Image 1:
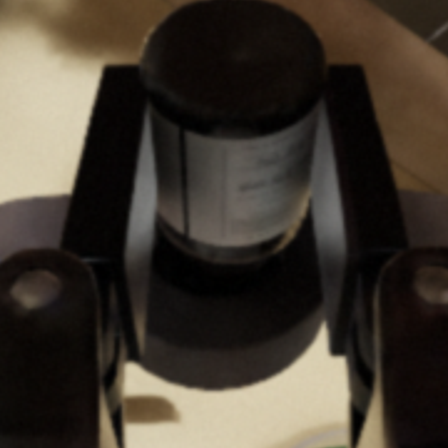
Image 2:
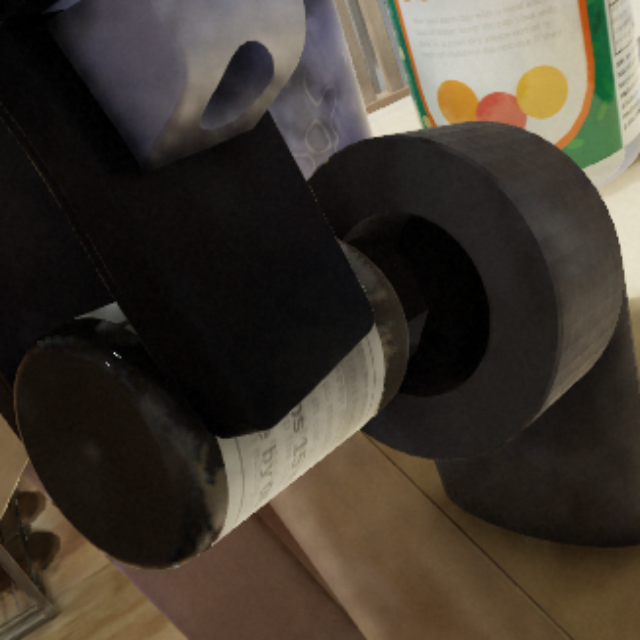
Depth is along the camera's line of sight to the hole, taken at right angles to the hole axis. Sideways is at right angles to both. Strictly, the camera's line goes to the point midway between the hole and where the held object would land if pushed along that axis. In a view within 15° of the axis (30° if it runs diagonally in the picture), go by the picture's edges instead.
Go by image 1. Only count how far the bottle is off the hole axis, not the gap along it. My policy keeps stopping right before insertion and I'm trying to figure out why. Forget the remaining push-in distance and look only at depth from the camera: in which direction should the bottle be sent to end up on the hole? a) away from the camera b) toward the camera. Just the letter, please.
a

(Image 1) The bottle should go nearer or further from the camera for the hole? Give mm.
Further, 2.3 mm.

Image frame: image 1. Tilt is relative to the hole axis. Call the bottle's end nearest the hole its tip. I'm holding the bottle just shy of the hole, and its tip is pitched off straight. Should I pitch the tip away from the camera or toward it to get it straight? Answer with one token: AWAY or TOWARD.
AWAY

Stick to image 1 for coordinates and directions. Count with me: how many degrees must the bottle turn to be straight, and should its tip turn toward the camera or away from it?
3.7 degrees, away from the camera.

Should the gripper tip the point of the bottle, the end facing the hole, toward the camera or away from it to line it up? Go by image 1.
Away from it

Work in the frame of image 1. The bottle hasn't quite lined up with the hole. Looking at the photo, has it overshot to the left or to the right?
It has overshot to the right.
